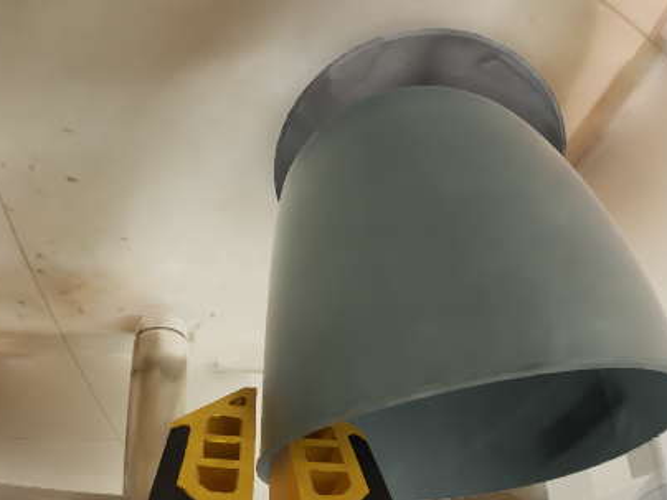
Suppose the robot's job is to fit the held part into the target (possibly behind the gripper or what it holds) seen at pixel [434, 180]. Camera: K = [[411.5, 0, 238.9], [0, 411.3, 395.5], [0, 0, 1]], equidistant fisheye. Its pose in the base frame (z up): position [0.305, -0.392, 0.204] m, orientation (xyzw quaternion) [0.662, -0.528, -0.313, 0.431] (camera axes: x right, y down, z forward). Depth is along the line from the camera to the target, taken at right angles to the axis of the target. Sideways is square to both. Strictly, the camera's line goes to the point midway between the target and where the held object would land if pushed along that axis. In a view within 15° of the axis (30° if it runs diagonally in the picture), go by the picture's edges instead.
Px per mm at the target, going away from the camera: 1.3
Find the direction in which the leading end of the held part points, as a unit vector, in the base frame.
[0.06, -0.06, -1.00]
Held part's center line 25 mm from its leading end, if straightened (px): (434, 236)
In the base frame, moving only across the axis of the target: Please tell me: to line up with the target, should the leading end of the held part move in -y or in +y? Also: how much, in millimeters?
3.4 mm -y
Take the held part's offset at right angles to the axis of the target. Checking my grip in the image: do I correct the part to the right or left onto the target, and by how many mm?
Right, 15.1 mm
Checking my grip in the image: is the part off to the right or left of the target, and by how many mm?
Left, 15.1 mm
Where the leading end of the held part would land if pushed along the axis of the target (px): (415, 198)
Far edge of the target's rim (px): (474, 264)
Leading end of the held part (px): (419, 206)
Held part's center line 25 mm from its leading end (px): (430, 238)
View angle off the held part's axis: 43.8°
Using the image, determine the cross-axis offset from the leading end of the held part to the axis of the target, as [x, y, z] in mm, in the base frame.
[16.0, -3.4, 0.0]
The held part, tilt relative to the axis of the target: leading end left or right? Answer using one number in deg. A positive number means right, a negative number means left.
5.0
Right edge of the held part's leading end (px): (540, 160)
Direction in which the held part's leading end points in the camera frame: [0.03, -0.92, 0.39]
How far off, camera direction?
6.1 mm too far from the camera.
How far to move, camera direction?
6.1 mm toward the camera.
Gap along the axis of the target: 7.7 mm
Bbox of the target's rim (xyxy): [280, 34, 562, 278]
